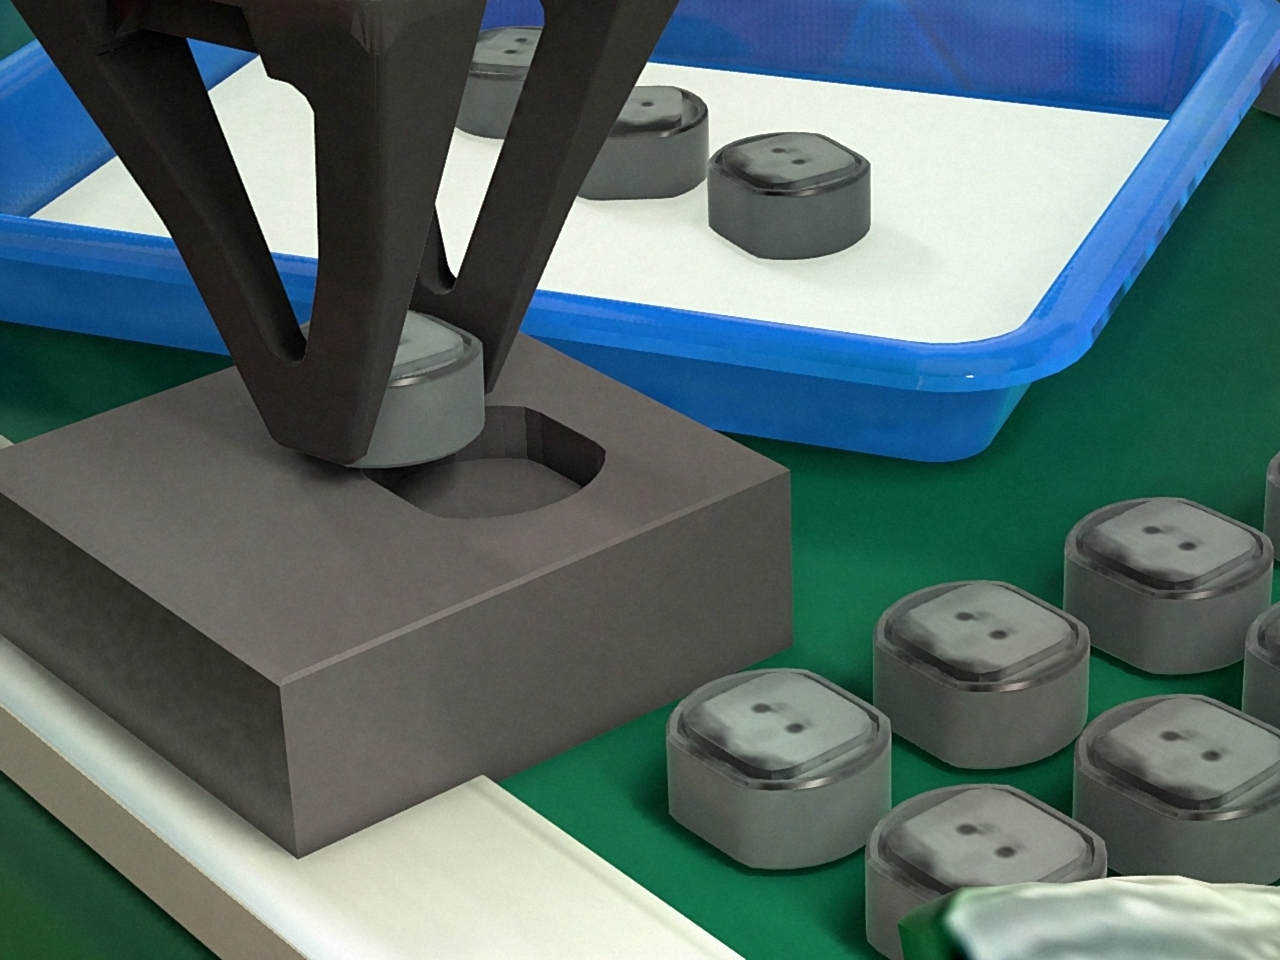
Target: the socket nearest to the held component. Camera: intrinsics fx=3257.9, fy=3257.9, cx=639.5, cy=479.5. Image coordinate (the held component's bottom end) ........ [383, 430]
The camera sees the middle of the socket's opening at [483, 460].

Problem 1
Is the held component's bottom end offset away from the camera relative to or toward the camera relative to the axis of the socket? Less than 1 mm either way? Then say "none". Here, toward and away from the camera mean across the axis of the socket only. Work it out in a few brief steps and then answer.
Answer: Leading end at [383, 430], socket at [483, 460]
Gap along the axis ≈ 0.7 mm
Pushed straight in, it lands at [383, 435]
Its miss has a component of 31.8 px away from the camera
Scale that way ≈ 3.33 px/mm
Offset = 31.8 / 3.33 = 9.5 mm
=> Away
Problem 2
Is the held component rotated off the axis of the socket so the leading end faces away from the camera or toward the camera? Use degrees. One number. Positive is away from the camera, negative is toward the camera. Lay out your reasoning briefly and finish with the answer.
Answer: Leading end at [383, 430]
10 mm back along its center line: [379, 363]
If it were straight, that would be at [377, 365]
The difference has a component of 1.9 px away from the camera
At about 3.17 px/mm, that's 1.9 / 3.17 = 0.6 mm
Its top leans asin(0.6 / 10) = 3° that way, so its leading end points toward the camera
=> -3
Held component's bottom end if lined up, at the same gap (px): [482, 455]
